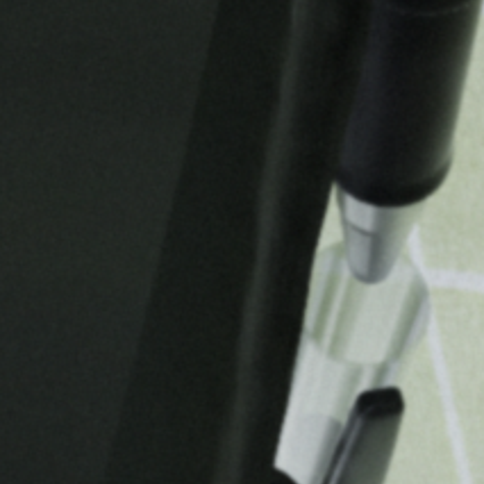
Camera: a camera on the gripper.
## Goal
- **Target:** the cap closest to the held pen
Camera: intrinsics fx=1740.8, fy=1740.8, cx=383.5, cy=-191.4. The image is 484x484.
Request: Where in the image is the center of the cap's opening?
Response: (363, 301)
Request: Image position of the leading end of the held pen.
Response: (369, 265)
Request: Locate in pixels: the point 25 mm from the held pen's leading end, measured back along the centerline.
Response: (400, 67)
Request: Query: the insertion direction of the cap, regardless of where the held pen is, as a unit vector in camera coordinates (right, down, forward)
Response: [-0.14, 0.64, 0.76]
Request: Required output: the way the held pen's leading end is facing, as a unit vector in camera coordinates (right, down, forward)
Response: [-0.08, 0.67, 0.73]
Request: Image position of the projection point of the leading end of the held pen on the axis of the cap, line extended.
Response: (366, 292)
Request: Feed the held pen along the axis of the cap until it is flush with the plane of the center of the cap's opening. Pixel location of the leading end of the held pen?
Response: (366, 274)
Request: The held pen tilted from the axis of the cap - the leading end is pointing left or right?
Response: Right
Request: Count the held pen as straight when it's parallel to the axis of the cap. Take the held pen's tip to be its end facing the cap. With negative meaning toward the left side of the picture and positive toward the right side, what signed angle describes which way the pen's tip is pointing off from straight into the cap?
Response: +4°
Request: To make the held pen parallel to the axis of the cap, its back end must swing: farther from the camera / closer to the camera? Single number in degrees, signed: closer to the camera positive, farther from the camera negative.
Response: +1
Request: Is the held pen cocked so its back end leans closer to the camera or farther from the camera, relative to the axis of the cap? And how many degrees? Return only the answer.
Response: Farther, 1°
